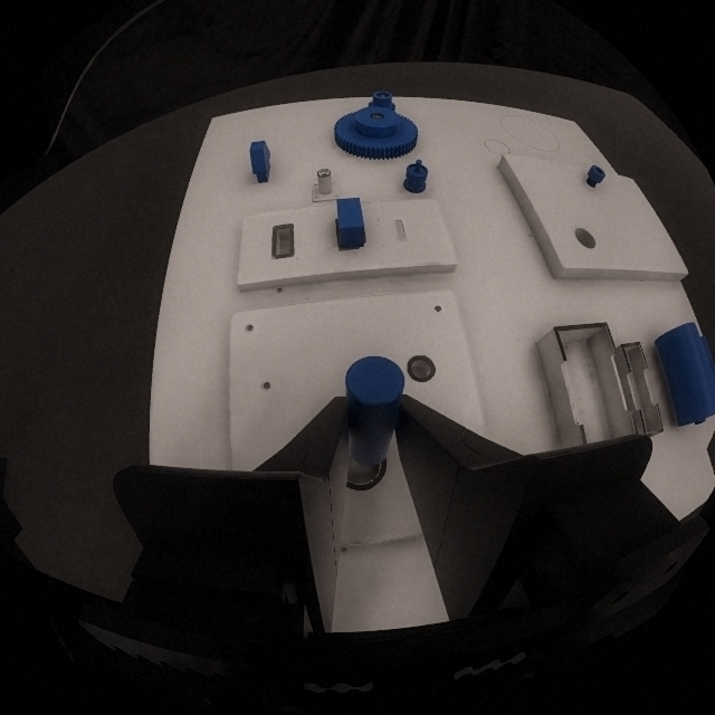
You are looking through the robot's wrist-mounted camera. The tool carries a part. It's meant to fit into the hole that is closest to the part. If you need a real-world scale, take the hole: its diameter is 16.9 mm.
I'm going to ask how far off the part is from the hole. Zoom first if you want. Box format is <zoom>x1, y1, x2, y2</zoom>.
<zoom>320, 370, 470, 520</zoom>
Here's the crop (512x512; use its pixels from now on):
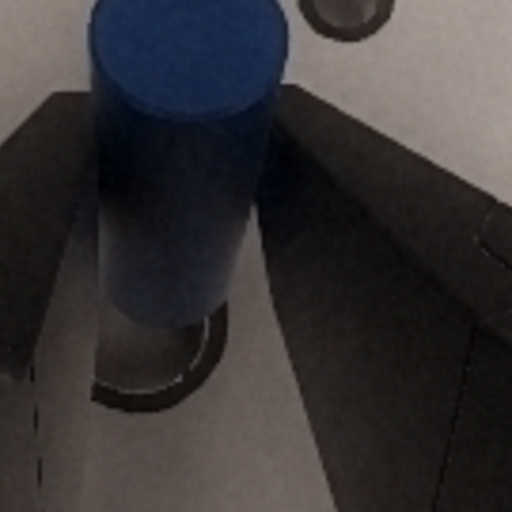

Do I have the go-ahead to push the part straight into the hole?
No. Tilt the part's rear end 17.1 degrees down in the image, pivoting on its lower end. Shift the part 3.3 mm left and 6.6 mm down in the image. Then guide it straight in.
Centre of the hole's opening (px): (138, 322)
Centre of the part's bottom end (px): (166, 265)
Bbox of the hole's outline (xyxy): [67, 252, 208, 392]
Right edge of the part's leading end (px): (235, 264)
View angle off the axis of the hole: 2.0 degrees
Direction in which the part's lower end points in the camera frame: [-0.01, 0.60, 0.80]
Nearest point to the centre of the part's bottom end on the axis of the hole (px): (138, 321)
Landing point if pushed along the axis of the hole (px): (165, 268)
